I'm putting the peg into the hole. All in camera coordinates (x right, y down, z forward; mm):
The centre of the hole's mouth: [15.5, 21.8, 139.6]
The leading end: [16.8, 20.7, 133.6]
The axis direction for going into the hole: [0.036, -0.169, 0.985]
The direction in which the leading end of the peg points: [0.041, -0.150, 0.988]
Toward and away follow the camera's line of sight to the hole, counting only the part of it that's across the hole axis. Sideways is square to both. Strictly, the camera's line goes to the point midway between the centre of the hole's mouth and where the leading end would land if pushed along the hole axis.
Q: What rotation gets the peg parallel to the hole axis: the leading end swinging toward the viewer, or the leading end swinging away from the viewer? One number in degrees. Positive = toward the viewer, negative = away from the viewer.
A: 1
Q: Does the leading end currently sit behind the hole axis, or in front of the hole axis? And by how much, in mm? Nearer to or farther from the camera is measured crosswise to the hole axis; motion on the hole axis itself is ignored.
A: 2 mm in front
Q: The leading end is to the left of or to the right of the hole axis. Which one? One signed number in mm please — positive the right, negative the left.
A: 2
